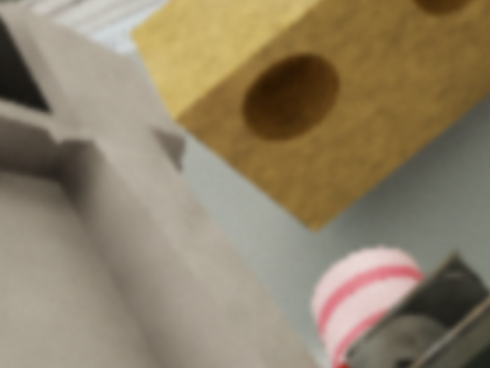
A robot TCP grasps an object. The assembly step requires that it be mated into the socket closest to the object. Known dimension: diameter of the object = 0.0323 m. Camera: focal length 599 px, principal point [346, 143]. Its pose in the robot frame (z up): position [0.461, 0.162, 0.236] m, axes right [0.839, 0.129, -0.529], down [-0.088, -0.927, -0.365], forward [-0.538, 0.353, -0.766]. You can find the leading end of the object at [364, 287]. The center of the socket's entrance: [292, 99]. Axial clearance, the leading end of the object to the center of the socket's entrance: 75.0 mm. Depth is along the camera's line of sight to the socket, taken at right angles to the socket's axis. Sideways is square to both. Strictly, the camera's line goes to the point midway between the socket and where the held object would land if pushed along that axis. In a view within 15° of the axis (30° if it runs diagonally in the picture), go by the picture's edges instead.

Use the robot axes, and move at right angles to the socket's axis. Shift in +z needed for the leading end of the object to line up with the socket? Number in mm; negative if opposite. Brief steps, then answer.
Move right ≈ 14.6 mm, along [0.70, 0.65, -0.28]
Move away from the camera ≈ -2.8 mm, along [-0.21, -0.19, -0.96]
z: 14.6 × -0.28 + -2.8 × -0.96 = -1.4 mm
Answer: -1.4

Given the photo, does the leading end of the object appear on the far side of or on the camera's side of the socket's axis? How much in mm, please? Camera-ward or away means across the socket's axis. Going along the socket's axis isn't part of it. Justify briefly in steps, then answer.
Leading end at [364, 287], socket at [292, 99]
Gap along the axis ≈ 75.0 mm
Pushed straight in, it lands at [261, 127]
Its miss has a component of 5.6 px away from the camera
Scale that way ≈ 1.97 px/mm
Offset = 5.6 / 1.97 = 2.8 mm
Answer: 2.8 mm to the far side

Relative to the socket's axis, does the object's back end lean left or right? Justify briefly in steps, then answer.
Leading end at [364, 287]
10 mm back along its center line: [377, 313]
If it were straight, that would be at [382, 315]
The difference has a component of 3.3 px left
At about 3.71 px/mm, that's 3.3 / 3.71 = 0.9 mm
Its back end leans asin(0.9 / 10) = 5° that way, so its leading end points right
Answer: Left

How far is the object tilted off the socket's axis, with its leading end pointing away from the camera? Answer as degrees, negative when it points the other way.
14

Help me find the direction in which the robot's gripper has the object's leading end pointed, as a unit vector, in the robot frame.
[-0.64, 0.72, -0.25]

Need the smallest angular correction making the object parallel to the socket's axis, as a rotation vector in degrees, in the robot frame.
[11, 10, 1]

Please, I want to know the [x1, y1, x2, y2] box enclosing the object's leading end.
[311, 245, 415, 326]

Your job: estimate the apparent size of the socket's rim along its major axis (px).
107

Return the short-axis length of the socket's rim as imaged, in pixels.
76

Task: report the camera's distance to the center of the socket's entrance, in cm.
21.6 cm

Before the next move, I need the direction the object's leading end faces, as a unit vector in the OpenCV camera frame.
[-0.31, -0.52, 0.79]
